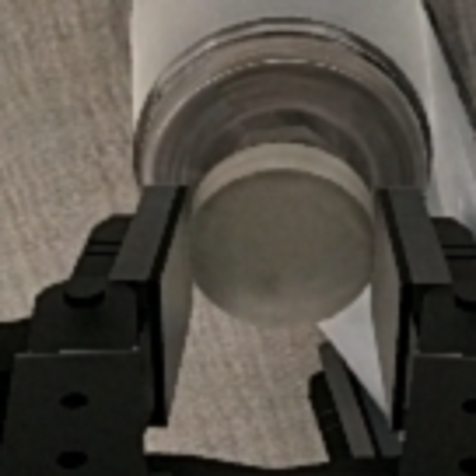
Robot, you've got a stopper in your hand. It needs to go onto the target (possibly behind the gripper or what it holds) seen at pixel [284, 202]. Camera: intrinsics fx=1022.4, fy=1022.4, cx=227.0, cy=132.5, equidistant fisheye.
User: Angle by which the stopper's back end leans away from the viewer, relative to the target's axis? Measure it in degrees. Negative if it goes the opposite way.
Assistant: 3.1

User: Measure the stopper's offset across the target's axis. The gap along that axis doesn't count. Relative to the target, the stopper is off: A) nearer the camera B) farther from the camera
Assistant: A
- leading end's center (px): (282, 225)
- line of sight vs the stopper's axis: 31.9°
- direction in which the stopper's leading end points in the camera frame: [0.05, -0.45, 0.89]
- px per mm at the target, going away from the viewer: 5.1
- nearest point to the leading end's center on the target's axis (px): (285, 235)
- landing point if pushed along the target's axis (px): (281, 193)
